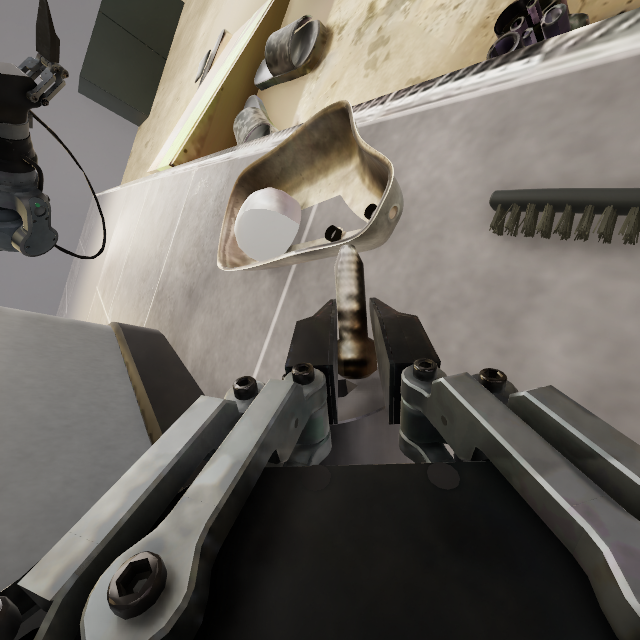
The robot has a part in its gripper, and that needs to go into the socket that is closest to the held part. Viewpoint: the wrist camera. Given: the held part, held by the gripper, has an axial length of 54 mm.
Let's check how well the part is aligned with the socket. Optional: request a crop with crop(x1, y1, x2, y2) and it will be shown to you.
crop(200, 220, 430, 450)
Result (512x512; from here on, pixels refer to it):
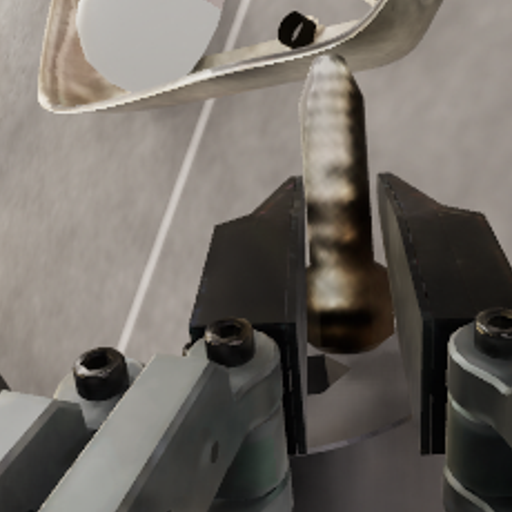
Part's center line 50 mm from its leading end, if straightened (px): (303, 82)

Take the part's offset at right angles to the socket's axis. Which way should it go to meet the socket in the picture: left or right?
Left

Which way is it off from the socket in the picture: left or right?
Right
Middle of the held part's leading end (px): (347, 348)
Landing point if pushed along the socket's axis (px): (351, 369)

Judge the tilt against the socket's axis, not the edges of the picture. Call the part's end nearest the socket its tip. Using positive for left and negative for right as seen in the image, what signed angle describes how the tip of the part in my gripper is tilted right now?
6°

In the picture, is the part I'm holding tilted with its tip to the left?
Yes
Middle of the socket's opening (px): (294, 376)
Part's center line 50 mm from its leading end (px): (330, 81)

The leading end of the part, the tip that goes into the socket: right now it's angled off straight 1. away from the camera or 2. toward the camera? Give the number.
2

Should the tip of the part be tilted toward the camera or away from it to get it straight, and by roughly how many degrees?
Away from the camera, 5°
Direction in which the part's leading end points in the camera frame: [0.07, 0.99, 0.07]
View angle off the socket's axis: 69°
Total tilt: 8°
